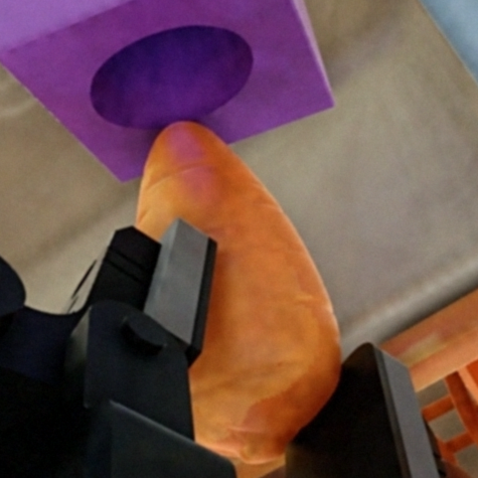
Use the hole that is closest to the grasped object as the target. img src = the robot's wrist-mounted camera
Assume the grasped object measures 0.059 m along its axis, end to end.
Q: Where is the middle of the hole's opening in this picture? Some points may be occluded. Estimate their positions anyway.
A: (172, 81)
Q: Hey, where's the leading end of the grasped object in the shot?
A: (181, 126)
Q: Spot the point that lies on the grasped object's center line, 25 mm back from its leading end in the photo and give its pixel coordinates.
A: (215, 257)
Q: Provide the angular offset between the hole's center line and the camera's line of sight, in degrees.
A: 58
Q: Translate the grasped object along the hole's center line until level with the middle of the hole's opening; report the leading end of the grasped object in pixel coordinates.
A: (181, 125)
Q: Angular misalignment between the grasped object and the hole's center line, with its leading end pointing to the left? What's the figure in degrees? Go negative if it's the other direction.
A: 1
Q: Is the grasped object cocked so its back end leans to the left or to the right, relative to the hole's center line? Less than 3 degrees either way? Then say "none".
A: none
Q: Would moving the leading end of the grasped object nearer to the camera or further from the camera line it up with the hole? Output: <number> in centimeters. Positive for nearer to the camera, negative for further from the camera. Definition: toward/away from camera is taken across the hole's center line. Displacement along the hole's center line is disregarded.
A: 1.39
